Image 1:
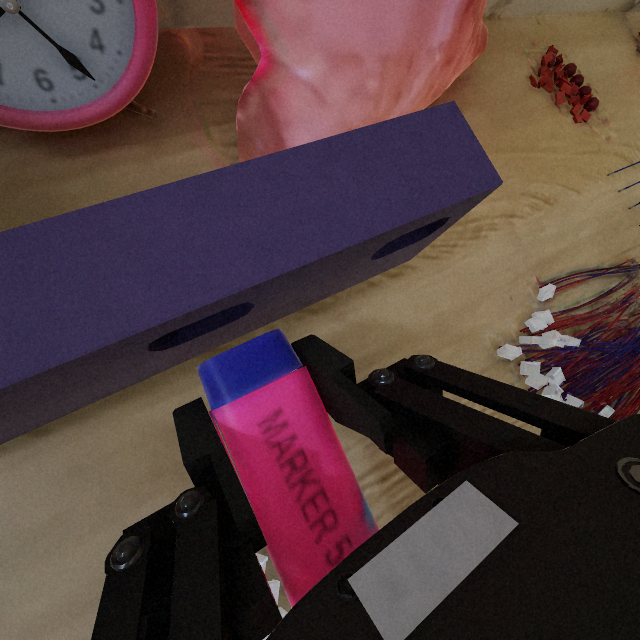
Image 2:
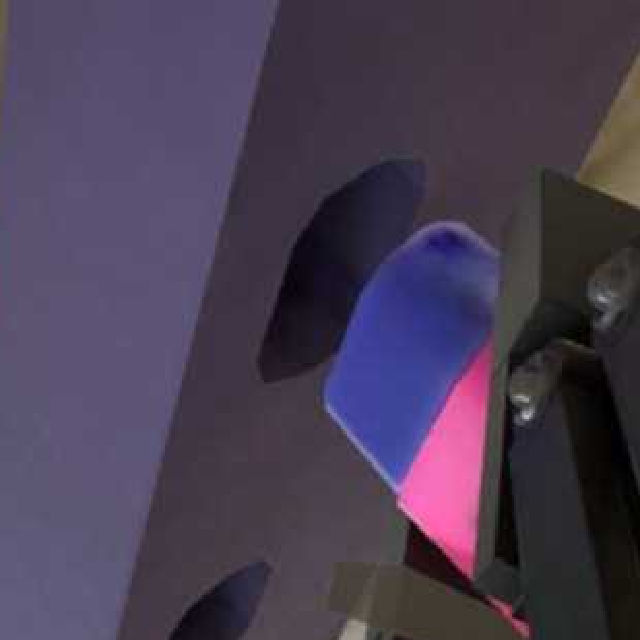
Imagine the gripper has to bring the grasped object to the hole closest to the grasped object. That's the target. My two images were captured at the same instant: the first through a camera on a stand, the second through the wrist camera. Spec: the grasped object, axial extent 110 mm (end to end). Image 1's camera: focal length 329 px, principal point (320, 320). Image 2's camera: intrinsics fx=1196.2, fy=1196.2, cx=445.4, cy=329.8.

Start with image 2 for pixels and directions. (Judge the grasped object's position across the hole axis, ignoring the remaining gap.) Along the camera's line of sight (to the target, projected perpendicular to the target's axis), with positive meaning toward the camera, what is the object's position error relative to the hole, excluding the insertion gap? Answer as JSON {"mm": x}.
{"mm": 8}

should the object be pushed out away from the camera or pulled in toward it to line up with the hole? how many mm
pushed out away from the camera, 8 mm

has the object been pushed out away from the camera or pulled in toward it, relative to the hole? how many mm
pulled in toward the camera, 8 mm
